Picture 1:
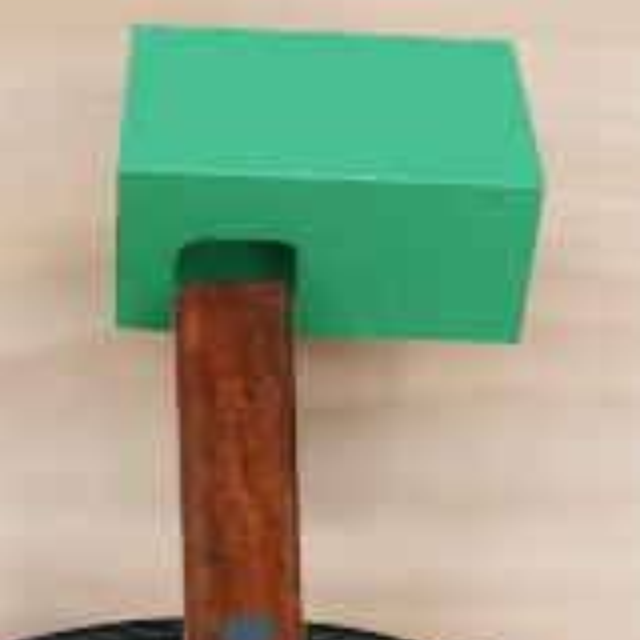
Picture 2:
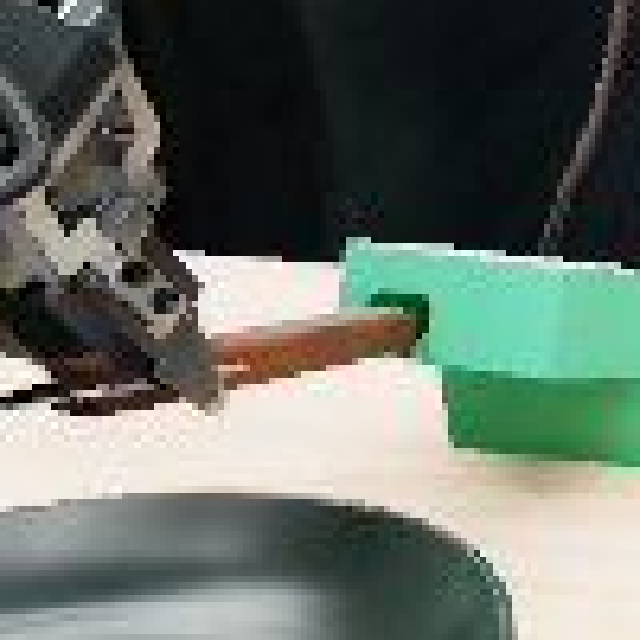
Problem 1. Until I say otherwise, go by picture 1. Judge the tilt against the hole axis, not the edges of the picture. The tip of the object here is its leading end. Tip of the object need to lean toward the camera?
No
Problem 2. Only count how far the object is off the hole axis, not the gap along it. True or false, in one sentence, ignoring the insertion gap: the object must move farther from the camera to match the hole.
False, it must not move farther from the camera.
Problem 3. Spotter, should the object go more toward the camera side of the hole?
Yes
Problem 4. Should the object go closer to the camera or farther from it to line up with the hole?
Closer
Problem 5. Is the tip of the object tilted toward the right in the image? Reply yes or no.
no
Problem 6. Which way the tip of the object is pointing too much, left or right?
It points too much to the left.
